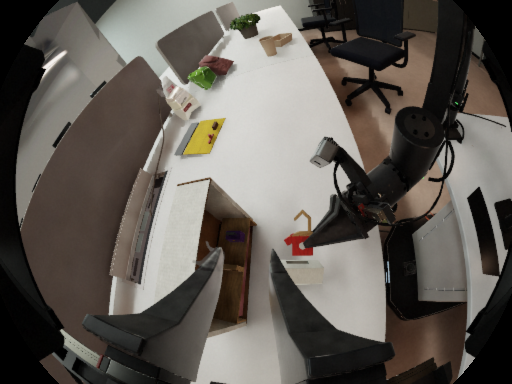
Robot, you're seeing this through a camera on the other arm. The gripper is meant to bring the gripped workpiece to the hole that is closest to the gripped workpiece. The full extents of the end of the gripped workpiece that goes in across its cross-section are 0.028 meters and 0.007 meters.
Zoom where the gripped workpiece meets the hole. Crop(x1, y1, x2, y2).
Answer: crop(270, 200, 370, 300)
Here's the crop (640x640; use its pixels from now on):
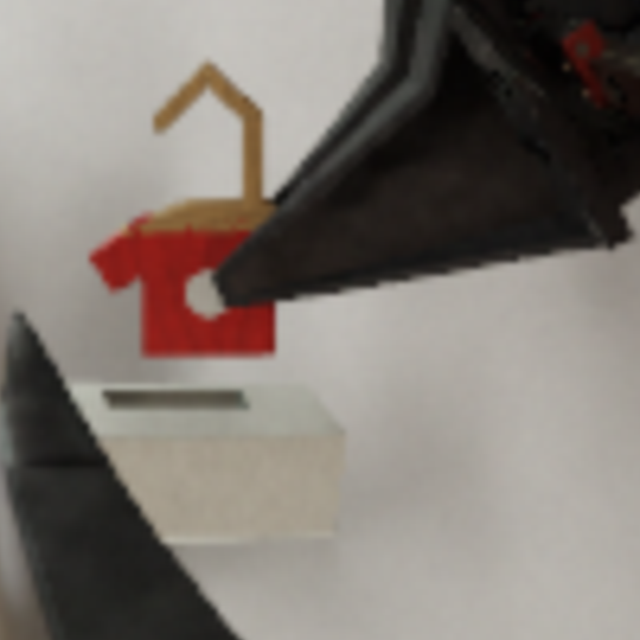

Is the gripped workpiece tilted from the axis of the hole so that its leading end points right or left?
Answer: Right

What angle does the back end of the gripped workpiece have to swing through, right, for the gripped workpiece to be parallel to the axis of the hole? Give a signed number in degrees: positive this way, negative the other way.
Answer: +5

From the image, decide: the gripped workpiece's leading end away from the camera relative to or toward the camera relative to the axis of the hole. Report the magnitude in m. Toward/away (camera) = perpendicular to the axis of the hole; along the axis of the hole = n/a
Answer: Hard to tell from this view: somewhere between 0.0160 m toward and 0.0010 m away. I'd look again from closer, or from another side.

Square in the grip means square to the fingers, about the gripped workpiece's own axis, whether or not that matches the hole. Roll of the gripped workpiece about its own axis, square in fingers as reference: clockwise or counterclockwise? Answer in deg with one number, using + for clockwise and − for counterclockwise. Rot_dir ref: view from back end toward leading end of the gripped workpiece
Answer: +1

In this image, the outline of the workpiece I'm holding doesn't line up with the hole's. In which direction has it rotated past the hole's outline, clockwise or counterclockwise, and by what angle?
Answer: Clockwise, 12°.

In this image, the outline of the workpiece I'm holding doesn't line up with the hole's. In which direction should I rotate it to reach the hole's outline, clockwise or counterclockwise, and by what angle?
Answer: Counterclockwise, 12°.

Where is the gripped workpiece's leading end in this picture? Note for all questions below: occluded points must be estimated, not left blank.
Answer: [208, 352]

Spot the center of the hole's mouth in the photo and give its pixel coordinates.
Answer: [175, 399]

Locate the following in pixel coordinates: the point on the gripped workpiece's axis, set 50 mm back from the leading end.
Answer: [208, 120]

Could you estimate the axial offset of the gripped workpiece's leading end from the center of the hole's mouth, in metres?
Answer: 0.0138 m

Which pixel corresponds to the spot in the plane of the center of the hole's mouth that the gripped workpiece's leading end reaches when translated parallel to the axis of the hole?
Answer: [201, 411]
